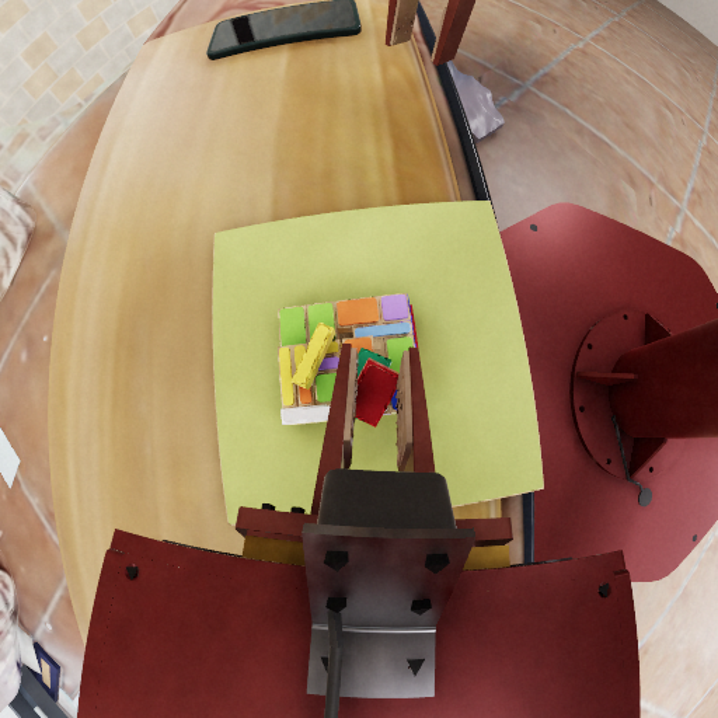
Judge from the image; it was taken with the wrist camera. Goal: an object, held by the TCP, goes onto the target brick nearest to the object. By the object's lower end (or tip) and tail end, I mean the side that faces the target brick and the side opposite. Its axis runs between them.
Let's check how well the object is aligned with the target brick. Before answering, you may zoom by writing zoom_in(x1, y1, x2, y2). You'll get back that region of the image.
zoom_in(290, 320, 440, 470)
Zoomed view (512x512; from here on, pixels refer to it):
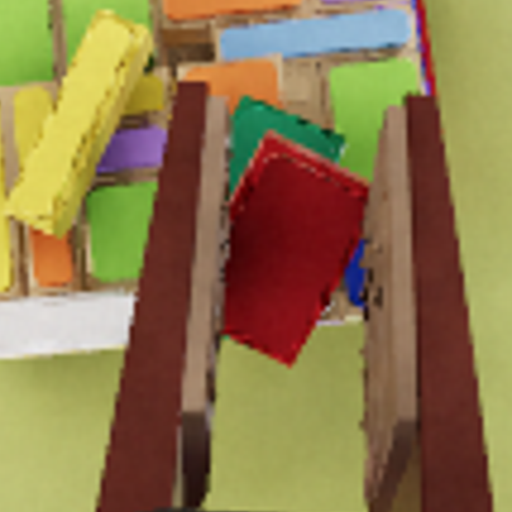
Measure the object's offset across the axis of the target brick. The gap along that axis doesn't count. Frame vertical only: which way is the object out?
Toward the bottom
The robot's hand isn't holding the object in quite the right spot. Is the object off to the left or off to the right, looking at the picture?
It's off to the right.
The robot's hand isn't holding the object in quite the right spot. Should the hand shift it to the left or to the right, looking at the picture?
It should shift it to the left.
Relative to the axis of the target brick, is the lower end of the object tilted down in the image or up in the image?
up
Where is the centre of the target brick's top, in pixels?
(247, 218)
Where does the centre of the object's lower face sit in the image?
(279, 239)
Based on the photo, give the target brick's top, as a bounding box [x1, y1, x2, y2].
[155, 99, 338, 340]
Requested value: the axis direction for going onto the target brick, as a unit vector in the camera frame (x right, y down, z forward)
[0.04, 0.18, 0.98]
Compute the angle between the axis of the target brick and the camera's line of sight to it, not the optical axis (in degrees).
7
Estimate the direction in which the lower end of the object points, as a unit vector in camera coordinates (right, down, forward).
[0.03, -0.09, 1.00]
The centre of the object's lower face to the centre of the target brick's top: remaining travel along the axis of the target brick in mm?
Can't tell exactly from nearly end-on: about 0 to 12 mm. A look from the side would settle it.
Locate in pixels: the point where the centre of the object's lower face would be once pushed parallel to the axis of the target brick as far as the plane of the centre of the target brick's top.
(280, 246)
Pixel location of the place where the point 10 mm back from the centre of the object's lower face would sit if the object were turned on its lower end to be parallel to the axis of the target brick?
(279, 231)
